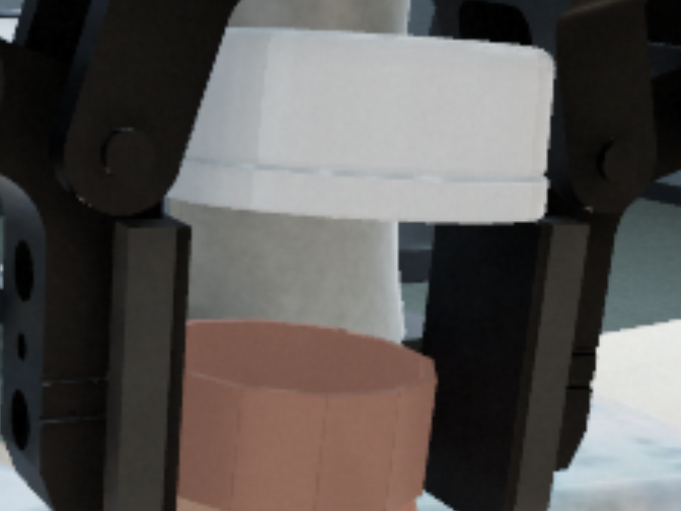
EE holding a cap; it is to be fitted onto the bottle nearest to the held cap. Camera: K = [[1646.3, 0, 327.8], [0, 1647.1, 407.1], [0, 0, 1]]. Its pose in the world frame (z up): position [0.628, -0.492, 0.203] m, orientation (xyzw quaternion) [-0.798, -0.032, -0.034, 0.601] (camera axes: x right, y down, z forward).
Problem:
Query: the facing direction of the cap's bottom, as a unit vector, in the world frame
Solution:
[0.03, -0.09, -1.00]
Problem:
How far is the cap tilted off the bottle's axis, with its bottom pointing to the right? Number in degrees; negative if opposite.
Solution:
2
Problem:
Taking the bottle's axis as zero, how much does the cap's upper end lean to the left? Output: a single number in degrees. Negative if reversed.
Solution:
2
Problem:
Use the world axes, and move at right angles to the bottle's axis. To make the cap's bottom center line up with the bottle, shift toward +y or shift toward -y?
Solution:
+y
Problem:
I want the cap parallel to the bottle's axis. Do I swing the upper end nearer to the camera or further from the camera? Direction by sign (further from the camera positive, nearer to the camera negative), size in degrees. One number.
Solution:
-5
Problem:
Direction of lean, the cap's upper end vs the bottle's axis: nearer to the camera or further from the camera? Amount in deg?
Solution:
Further, 5°
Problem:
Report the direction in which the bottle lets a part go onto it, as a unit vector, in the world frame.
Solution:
[0.00, 0.00, -1.00]
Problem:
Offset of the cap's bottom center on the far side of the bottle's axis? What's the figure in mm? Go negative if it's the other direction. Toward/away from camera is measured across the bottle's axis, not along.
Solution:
-10
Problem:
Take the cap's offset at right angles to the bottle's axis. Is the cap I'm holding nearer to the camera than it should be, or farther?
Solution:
It's nearer than it should be.
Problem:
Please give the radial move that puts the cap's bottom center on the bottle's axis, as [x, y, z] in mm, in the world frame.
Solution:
[-5.5, 10.0, 0.0]
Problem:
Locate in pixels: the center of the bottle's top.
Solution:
x=289, y=352
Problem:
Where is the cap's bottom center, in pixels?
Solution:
x=353, y=204
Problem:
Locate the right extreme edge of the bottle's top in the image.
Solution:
x=439, y=366
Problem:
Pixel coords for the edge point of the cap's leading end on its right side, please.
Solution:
x=542, y=216
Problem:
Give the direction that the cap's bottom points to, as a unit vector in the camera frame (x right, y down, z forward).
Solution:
[-0.06, 0.98, 0.19]
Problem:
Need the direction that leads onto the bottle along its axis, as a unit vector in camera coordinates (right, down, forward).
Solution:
[-0.09, 0.96, 0.28]
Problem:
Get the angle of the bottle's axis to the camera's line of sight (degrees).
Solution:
76°
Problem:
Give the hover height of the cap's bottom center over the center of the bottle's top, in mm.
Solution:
19 mm
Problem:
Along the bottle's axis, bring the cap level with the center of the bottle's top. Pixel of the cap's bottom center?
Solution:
x=336, y=379
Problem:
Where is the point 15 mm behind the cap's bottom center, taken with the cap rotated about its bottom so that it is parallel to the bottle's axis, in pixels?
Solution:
x=366, y=62
